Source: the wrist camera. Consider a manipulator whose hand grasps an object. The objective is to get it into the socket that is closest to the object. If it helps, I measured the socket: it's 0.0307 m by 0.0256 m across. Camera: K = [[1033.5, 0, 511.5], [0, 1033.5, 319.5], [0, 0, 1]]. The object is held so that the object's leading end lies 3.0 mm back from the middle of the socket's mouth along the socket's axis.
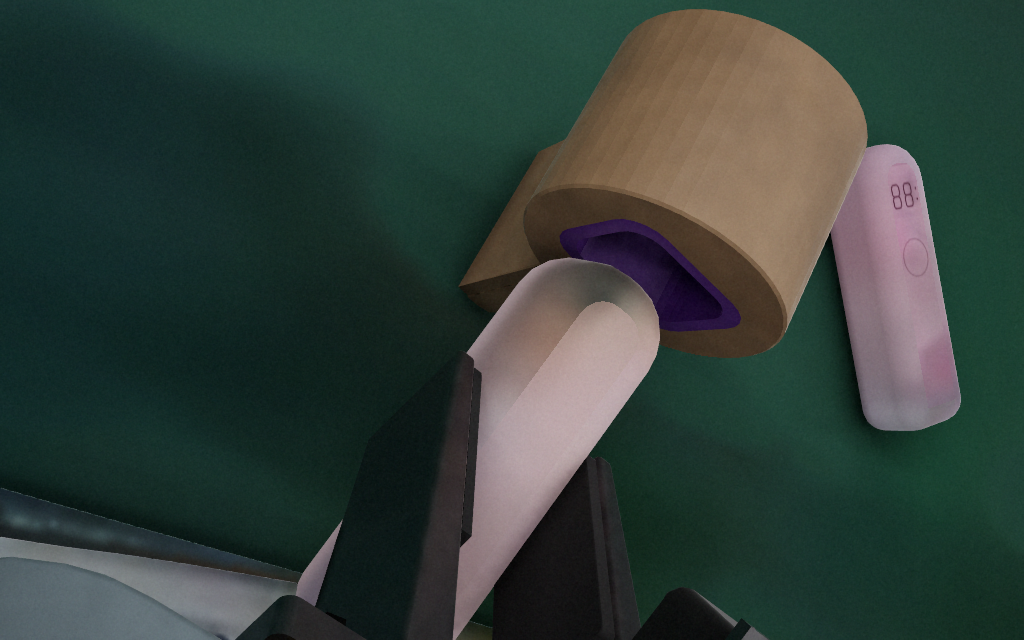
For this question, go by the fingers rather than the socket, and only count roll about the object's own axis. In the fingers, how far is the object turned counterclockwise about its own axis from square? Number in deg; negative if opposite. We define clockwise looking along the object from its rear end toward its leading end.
-2
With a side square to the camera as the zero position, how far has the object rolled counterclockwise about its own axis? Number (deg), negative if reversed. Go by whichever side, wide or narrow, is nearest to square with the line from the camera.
-23
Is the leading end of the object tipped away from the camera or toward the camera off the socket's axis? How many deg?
toward, 14°
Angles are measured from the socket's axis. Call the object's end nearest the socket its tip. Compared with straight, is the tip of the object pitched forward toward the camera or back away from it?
The tip is pitched forward toward the camera.
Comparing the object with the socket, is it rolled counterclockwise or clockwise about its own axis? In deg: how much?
counterclockwise, 6°
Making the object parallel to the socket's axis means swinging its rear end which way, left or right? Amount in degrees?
right, 8°
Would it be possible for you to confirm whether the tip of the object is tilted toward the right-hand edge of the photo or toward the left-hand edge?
It is tilted toward the right-hand edge.
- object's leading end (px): (619, 276)
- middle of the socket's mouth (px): (648, 279)
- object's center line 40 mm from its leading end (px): (508, 428)
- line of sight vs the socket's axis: 63°
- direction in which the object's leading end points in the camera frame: [0.59, -0.80, 0.11]
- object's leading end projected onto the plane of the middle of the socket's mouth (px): (625, 265)
